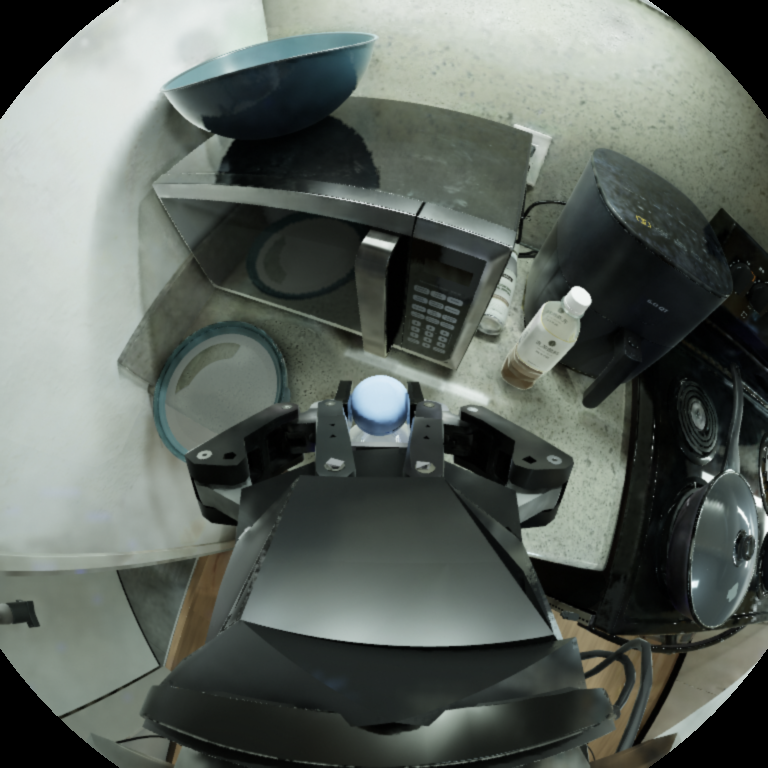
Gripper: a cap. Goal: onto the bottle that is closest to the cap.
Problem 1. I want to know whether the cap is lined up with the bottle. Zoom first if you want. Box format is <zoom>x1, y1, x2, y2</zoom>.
<zoom>320, 370, 450, 500</zoom>
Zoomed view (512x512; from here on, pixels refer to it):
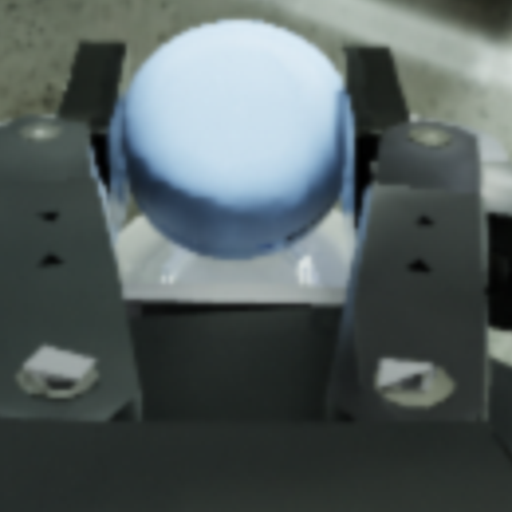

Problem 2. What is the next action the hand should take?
Swing the cap's rear end 8.5° down in the image, pivoting on its leading end. Shift the cap 12.3 mm down in the image. Then slide it straight on.

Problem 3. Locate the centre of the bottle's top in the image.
(238, 289)

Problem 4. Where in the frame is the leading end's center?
(236, 159)

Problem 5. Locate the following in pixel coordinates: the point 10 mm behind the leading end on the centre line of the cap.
(237, 127)

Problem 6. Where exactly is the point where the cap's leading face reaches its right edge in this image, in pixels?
(348, 159)

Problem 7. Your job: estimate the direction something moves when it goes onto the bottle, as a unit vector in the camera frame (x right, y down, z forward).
[-0.01, 0.38, 0.93]

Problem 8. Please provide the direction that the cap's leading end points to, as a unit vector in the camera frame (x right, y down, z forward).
[-0.01, 0.51, 0.86]

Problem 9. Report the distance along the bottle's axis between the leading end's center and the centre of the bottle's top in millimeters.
Hard to tell from nearly end-on: probably 31 to 54 mm. A look from the side would help.

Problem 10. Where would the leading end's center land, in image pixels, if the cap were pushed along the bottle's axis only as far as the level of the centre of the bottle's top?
(238, 218)
